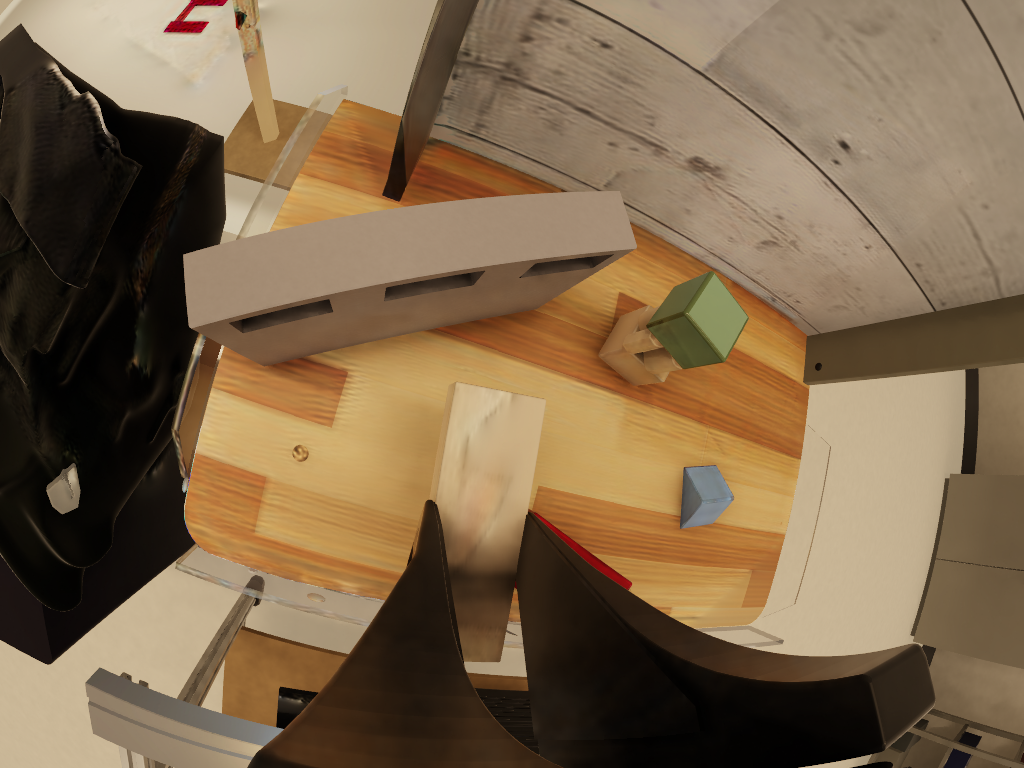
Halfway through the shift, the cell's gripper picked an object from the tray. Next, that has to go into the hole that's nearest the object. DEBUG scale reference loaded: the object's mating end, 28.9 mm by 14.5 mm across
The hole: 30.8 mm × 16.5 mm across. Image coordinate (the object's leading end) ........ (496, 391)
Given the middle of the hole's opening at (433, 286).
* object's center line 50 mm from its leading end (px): (470, 545)
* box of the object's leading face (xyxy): [448, 380, 547, 400]
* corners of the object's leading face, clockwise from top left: (448, 383), (456, 380), (547, 398), (531, 400)
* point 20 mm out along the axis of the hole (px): (446, 347)
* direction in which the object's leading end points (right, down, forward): [0.17, -0.98, 0.11]
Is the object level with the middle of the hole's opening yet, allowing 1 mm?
no
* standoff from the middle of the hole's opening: 37 mm
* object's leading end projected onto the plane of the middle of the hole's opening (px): (470, 280)
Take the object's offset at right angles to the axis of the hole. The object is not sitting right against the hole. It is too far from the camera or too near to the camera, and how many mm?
Too far from the camera, by 4 mm.
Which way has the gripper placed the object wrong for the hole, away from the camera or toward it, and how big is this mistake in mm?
Away from the camera, 4 mm.
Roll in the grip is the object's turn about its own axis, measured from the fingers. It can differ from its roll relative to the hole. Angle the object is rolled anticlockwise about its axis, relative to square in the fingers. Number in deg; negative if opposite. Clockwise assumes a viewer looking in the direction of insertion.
-1
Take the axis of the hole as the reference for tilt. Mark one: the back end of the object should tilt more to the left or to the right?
right
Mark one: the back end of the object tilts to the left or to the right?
left
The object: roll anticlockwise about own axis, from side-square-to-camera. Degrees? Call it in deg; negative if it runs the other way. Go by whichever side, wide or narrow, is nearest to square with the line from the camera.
-14
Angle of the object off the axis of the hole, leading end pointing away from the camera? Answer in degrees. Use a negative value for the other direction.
+5
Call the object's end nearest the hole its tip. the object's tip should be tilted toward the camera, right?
yes
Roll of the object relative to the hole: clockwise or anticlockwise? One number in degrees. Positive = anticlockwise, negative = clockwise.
+2
